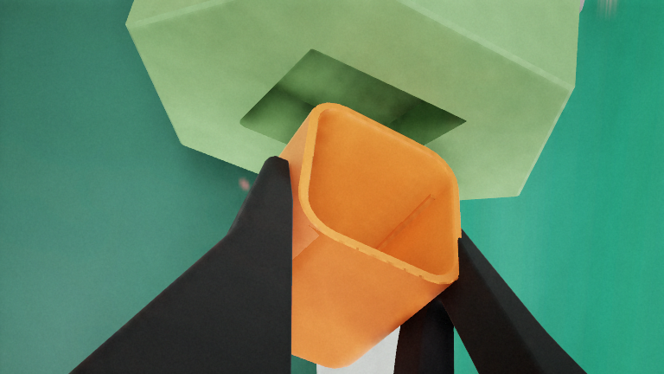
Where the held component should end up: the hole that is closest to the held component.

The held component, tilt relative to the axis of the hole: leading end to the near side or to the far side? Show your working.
If it were straight, the held component would be seen about 66° from end-on
It's seen about 44° from end-on
Its rear end leans 66 - 44 = 22° to the near side, so its leading end points to the far side
Answer: Far side
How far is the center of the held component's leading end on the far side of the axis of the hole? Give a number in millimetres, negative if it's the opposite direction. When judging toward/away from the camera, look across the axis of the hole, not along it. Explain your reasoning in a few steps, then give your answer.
Leading end at (342, 181), hole at (344, 122)
Gap along the axis ≈ 10.1 mm
Pushed straight in, it lands at (350, 138)
Its miss has a component of 14.5 px to the far side
Scale that way ≈ 2.31 px/mm
Offset = 14.5 / 2.31 = 6.3 mm
Answer: 6.3
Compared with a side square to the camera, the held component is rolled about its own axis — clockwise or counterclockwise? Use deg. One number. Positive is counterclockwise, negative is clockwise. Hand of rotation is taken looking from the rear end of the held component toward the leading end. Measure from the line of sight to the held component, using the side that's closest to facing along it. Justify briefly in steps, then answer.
Across its leading end, its midline runs from (285, 155) to (395, 206)
Square to the camera, that would run from (278, 175) to (405, 187)
So it's rolled about 27° clockwise
Answer: -27
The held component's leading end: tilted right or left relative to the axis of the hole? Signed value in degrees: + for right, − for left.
-4
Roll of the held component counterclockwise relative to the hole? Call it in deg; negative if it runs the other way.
1
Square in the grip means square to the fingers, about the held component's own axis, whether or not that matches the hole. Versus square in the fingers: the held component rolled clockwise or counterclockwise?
Clockwise
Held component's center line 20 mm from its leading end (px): (334, 257)
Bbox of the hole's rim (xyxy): [235, 48, 467, 177]
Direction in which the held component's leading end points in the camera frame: [0.07, -0.70, 0.71]
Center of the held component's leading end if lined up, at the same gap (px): (335, 166)
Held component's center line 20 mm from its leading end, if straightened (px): (323, 275)
